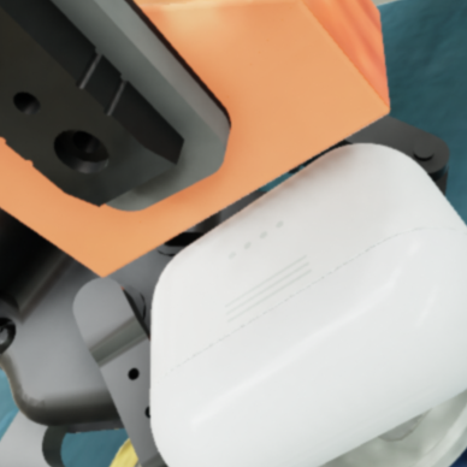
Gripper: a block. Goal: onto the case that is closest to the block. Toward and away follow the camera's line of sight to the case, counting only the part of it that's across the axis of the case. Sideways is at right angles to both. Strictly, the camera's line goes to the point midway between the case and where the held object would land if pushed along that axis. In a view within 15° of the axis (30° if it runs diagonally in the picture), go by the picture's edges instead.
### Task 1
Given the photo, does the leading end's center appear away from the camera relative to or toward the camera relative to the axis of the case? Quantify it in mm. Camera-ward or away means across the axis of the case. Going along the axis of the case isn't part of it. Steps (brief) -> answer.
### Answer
Leading end at [234, 153], case at [261, 265]
Gap along the axis ≈ 4.2 mm
Pushed straight on, it lands at [248, 169]
Its miss has a component of 78.8 px away from the camera
Scale that way ≈ 3.28 px/mm
Offset = 78.8 / 3.28 = 24.0 mm
So: away, 24.0 mm
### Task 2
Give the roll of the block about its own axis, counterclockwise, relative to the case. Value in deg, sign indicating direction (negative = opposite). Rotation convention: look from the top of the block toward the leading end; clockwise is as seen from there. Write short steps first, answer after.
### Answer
Across its leading end, its midline runs from [124, 223] to [386, 56]
Matched to the case, that would run from [116, 253] to [375, 33]
So it's rolled about 17° clockwise
So: -17
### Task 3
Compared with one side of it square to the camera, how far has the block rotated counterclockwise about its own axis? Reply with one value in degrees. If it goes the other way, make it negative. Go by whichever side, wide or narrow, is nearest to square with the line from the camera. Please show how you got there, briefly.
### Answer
Across its leading end, its midline runs from [124, 223] to [386, 56]
Square to the camera, that would run from [116, 278] to [356, 24]
So it's rolled about 33° clockwise
So: -33
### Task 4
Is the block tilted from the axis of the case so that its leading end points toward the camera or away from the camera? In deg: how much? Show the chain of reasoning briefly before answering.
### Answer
Leading end at [234, 153]
10 mm back along its center line: [194, 115]
If it were straight, that would be at [198, 112]
The difference has a component of 1.3 px away from the camera
At about 2.19 px/mm, that's 1.3 / 2.19 = 0.6 mm
Its top leans asin(0.6 / 10) = 3° that way, so its leading end points toward the camera
So: toward, 3°
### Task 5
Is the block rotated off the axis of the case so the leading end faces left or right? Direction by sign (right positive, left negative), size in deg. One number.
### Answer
5
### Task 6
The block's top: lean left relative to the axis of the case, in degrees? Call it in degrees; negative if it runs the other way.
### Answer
5
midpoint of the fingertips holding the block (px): [175, 75]
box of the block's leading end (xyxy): [102, 12, 392, 279]
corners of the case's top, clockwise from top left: [152, 263], [350, 130], [434, 267], [150, 433]
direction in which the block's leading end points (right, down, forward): [0.66, 0.59, 0.47]
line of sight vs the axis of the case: 54°
